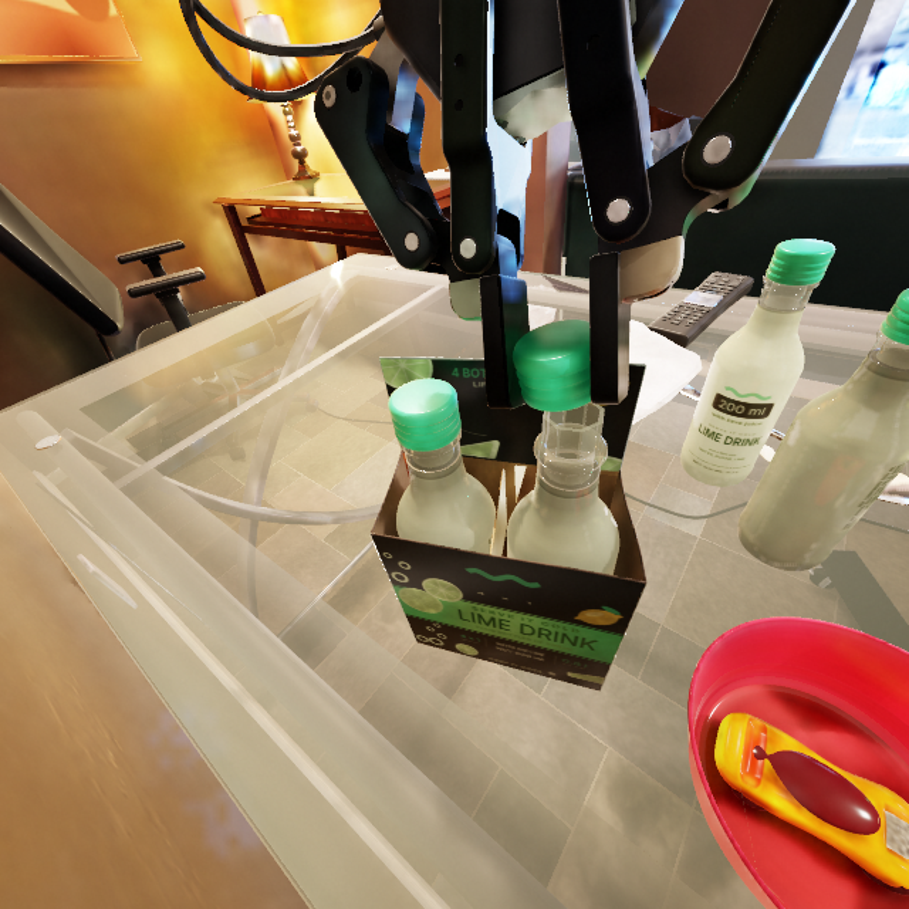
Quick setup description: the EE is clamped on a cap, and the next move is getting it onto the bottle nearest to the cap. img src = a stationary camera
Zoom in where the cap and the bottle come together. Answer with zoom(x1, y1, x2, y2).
zoom(480, 310, 650, 480)
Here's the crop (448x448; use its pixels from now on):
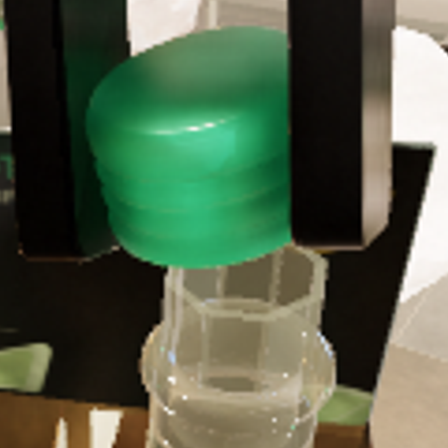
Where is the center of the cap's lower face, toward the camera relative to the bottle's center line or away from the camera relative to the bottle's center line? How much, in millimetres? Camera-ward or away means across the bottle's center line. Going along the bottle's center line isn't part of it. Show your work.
Lower end at (221, 205), bottle at (245, 271)
Gap along the axis ≈ 12.2 mm
Pushed straight on, it lands at (214, 287)
Its miss has a component of 17.9 px toward the camera
Scale that way ≈ 4.77 px/mm
Offset = 17.9 / 4.77 = 3.8 mm
Answer: toward, 3.8 mm
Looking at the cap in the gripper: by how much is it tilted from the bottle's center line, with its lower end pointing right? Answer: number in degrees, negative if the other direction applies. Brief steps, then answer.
Lower end at (221, 205)
10 mm back along its center line: (207, 132)
If it were straight, that would be at (226, 130)
The difference has a component of 19.4 px left
At about 9.19 px/mm, that's 19.4 / 9.19 = 2.1 mm
Its upper end leans asin(2.1 / 10) = 12° that way, so its lower end points right
Answer: 12
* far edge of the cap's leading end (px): (226, 147)
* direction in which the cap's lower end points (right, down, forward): [0.32, 0.73, 0.60]
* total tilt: 12 degrees
